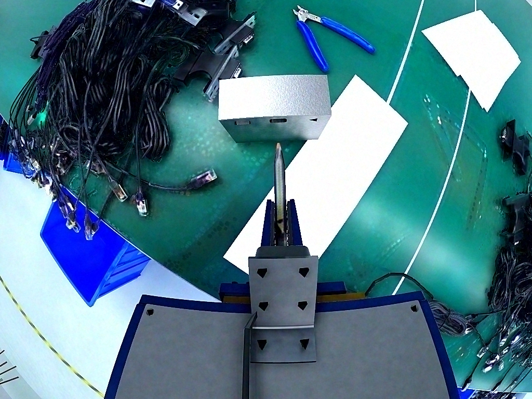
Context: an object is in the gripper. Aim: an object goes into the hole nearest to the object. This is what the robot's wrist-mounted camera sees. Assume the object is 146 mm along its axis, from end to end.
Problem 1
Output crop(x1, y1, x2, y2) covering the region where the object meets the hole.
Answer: crop(240, 90, 340, 190)
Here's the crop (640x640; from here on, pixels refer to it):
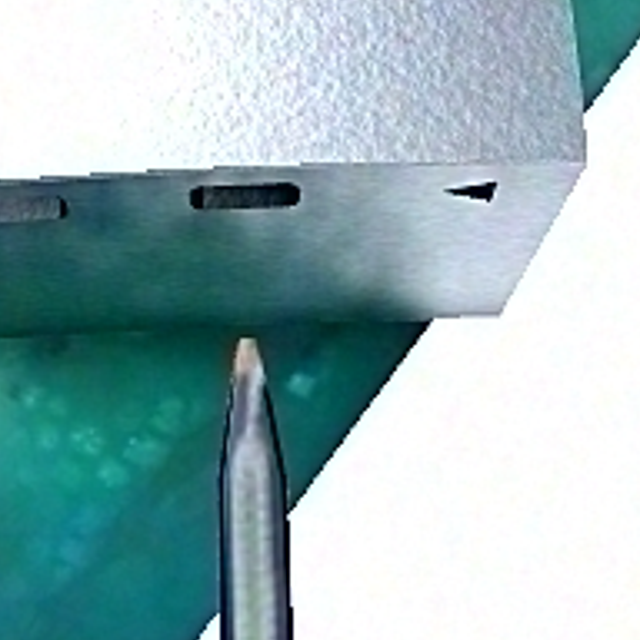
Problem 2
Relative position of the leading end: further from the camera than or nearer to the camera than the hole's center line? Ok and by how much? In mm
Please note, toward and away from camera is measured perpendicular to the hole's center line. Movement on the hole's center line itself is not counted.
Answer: Further, 1.7 mm
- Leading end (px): (247, 339)
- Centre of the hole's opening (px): (244, 196)
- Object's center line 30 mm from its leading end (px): (254, 551)
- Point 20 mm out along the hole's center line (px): (250, 331)
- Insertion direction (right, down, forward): [-0.03, -1.00, 0.01]
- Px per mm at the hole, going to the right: 7.1
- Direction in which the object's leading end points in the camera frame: [-0.03, -1.00, 0.02]
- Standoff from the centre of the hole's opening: 20.7 mm
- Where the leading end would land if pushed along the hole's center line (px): (241, 201)
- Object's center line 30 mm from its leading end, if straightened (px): (256, 551)
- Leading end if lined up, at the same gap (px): (251, 336)
